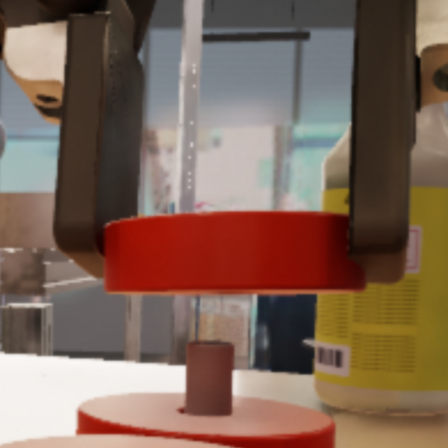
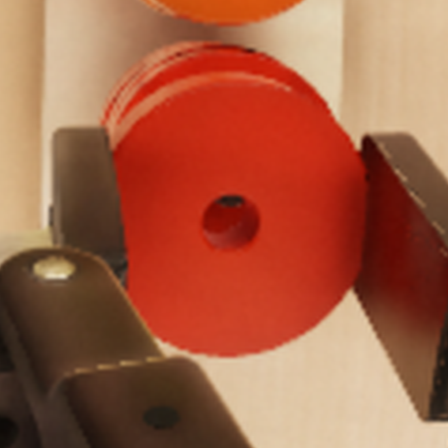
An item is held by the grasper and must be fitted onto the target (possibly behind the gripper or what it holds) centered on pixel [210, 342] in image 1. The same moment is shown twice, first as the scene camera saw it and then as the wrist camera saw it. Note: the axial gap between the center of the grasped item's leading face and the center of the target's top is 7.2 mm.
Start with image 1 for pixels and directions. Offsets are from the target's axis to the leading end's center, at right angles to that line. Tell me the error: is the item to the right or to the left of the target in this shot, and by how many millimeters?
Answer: To the right, 3 millimeters
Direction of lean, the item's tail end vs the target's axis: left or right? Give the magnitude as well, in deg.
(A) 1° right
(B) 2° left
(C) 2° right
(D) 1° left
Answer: B
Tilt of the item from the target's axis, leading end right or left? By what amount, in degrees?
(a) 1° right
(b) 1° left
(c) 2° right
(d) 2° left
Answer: c
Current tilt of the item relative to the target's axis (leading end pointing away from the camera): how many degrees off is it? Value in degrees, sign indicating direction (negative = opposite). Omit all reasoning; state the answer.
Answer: -4
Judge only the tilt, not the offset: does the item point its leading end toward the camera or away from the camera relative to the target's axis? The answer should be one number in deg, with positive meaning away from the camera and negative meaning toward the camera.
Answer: -4
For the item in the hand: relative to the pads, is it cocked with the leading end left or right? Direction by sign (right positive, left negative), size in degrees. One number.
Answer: 0
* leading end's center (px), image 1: (230, 293)
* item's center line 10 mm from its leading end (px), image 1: (230, 225)
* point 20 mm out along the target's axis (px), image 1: (215, 205)
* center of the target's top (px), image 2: (231, 183)
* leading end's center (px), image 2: (222, 206)
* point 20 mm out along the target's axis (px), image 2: (254, 205)
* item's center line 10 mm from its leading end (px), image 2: (236, 222)
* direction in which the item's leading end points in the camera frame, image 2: [-0.10, -0.11, 0.99]
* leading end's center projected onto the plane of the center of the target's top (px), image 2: (215, 198)
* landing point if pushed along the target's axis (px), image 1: (228, 341)
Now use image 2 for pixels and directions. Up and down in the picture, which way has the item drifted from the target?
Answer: Down
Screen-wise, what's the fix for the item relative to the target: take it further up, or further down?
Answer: Take it further up on the screen.
